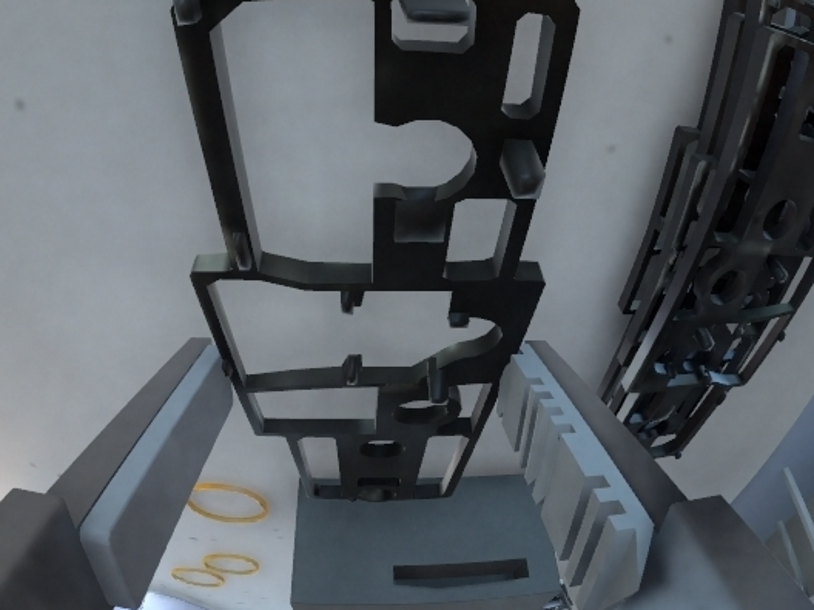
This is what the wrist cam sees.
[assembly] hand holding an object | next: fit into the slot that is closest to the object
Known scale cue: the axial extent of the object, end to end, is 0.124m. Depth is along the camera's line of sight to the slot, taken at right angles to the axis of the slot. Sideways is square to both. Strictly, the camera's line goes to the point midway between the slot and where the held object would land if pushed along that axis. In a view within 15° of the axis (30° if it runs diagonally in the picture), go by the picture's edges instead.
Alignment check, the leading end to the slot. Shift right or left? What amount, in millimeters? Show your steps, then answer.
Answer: Leading end at (379, 496), slot at (462, 575)
Gap along the axis ≈ 25.7 mm
Pushed straight in, it lands at (375, 531)
Its miss has a component of 96.7 px left
Scale that way ≈ 3.22 px/mm
Offset = 96.7 / 3.22 = 30.0 mm
So: right, 30.0 mm
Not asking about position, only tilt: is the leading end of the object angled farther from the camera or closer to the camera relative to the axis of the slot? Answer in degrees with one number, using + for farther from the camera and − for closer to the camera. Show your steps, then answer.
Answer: Leading end at (379, 496)
50 mm back along its center line: (385, 414)
If it were straight, that would be at (390, 379)
The difference has a component of 33.3 px closer to the camera
At about 4.25 px/mm, that's 33.3 / 4.25 = 7.8 mm
Its rear end leans asin(7.8 / 50) = 9° that way, so its leading end points farther from the camera
So: +9
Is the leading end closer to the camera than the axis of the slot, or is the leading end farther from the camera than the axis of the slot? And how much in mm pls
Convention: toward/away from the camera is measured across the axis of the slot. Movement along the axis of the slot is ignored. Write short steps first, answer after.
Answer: Leading end at (379, 496), slot at (462, 575)
Gap along the axis ≈ 25.7 mm
Pushed straight in, it lands at (375, 531)
Its miss has a component of 16.8 px farther from the camera
Scale that way ≈ 2.95 px/mm
Offset = 16.8 / 2.95 = 5.7 mm
So: farther, 5.7 mm
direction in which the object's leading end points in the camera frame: [0.03, 0.62, 0.78]
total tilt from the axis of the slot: 9°
